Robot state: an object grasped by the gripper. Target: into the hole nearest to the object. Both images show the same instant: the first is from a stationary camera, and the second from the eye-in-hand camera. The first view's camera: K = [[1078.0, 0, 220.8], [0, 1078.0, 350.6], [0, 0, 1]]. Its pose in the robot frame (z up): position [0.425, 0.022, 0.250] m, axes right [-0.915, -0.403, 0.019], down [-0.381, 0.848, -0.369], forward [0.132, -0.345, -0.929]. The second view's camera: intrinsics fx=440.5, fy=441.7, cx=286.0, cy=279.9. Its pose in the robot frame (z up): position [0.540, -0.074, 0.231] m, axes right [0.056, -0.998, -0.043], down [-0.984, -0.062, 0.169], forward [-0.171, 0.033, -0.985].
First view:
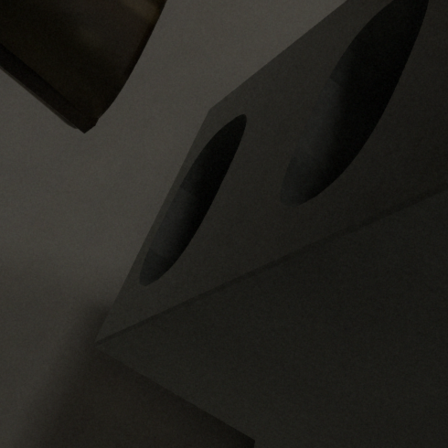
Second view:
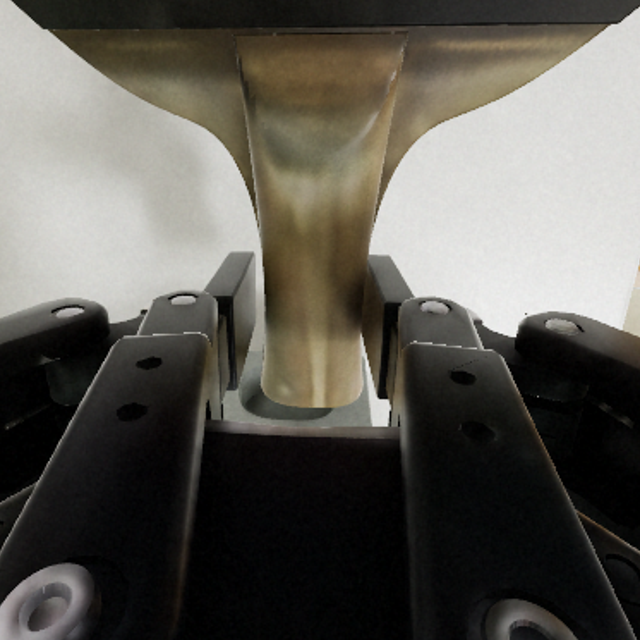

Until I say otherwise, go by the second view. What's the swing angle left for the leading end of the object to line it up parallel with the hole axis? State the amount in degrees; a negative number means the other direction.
+1

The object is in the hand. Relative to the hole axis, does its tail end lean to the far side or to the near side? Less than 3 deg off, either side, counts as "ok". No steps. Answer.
near side

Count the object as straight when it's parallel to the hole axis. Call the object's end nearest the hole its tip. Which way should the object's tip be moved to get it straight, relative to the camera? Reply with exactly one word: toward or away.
toward

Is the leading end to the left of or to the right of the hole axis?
right

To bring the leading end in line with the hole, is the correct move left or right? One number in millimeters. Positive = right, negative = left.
-8.1

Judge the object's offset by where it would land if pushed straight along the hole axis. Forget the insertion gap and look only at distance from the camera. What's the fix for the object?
Move it away from the camera.

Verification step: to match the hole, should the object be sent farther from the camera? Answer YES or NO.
YES

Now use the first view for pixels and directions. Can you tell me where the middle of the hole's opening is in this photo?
x=191, y=199

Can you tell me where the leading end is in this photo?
x=129, y=55

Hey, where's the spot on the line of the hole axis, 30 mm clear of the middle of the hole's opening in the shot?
x=57, y=111

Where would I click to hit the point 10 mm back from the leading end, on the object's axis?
x=80, y=20

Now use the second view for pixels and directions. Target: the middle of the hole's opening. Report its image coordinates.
x=287, y=390

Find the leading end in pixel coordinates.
x=311, y=382

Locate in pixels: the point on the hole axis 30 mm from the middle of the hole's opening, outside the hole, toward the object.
x=288, y=335

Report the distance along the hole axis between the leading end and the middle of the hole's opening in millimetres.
25.7 mm

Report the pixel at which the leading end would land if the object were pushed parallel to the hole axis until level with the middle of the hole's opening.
x=308, y=428

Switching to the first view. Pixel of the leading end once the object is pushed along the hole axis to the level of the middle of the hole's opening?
x=248, y=137
